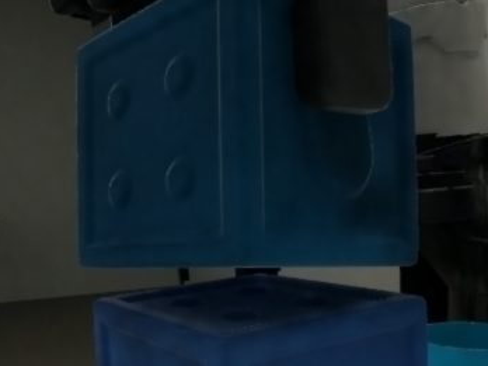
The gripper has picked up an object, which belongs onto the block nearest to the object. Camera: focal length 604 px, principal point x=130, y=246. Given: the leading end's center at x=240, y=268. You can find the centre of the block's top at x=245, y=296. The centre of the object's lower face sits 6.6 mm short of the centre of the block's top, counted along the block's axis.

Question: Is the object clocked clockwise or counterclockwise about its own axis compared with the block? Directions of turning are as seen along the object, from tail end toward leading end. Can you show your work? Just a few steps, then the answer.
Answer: Across its leading end, its midline runs from x=164, y=268 to x=345, y=267
Matched to the block, that would run from x=176, y=268 to x=331, y=267
So it's rolled about 8° counterclockwise
Answer: Counterclockwise
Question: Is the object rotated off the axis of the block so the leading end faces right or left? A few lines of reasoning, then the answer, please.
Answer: Leading end at x=240, y=268
50 mm back along its center line: x=237, y=50
If it were straight, that would be at x=228, y=42
The difference has a component of 8.5 px right
At about 4.53 px/mm, that's 8.5 / 4.53 = 1.9 mm
Its tail end leans asin(1.9 / 50) = 2° that way, so its leading end points left
Answer: Left
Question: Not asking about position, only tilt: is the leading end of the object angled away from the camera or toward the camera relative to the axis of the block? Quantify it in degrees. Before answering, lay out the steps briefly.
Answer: If it were straight, the object would be seen about 82° from end-on
It's seen about 90° from end-on
Its tail end leans 90 - 82 = 8° away from the camera, so its leading end points toward the camera
Answer: Toward, 8°
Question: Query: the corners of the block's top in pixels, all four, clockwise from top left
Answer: x=89, y=298, x=261, y=271, x=430, y=294, x=219, y=340
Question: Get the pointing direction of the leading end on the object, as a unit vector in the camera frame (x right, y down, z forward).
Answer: [0.01, 1.00, -0.03]
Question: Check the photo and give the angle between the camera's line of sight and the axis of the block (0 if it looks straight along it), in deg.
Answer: 79°
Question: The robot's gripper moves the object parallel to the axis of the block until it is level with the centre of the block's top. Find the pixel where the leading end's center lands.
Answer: x=241, y=296
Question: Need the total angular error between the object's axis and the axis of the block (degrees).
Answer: 8°
